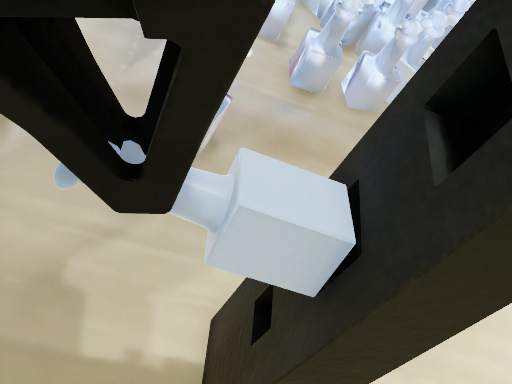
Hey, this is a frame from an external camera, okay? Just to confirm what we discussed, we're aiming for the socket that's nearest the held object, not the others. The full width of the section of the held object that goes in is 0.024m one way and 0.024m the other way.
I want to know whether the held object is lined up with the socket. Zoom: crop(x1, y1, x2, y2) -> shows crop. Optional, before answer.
crop(130, 74, 440, 384)
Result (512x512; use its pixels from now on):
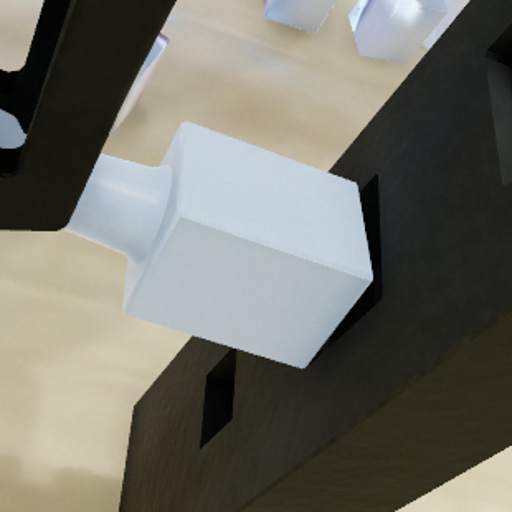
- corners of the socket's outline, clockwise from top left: (378, 171), (382, 298), (307, 366), (310, 247)

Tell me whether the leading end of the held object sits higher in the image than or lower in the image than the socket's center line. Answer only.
lower

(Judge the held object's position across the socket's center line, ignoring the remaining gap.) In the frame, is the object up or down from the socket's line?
It's down from the line in the frame.

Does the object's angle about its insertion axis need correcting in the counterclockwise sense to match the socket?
No.

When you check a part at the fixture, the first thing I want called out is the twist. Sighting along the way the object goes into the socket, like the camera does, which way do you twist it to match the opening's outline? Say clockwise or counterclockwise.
clockwise

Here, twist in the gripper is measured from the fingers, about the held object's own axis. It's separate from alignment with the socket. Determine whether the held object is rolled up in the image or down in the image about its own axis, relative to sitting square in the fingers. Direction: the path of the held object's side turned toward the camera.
up
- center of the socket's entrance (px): (342, 270)
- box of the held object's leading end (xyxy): [296, 181, 376, 372]

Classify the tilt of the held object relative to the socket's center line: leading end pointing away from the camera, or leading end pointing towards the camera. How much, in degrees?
0°

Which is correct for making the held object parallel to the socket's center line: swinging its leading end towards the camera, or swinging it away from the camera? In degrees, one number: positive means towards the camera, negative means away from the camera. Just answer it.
0

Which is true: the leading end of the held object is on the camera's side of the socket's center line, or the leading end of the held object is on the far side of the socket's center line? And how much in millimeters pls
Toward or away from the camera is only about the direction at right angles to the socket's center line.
far side, 2 mm

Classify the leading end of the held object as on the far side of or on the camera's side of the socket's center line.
far side
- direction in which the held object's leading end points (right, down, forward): [0.92, 0.32, 0.24]
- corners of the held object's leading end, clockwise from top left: (359, 181), (376, 279), (304, 372), (296, 272)

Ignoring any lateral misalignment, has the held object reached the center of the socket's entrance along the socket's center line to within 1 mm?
yes
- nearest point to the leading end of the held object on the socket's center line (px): (338, 268)
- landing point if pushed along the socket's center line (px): (336, 277)
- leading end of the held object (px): (332, 275)
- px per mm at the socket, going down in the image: 5.9
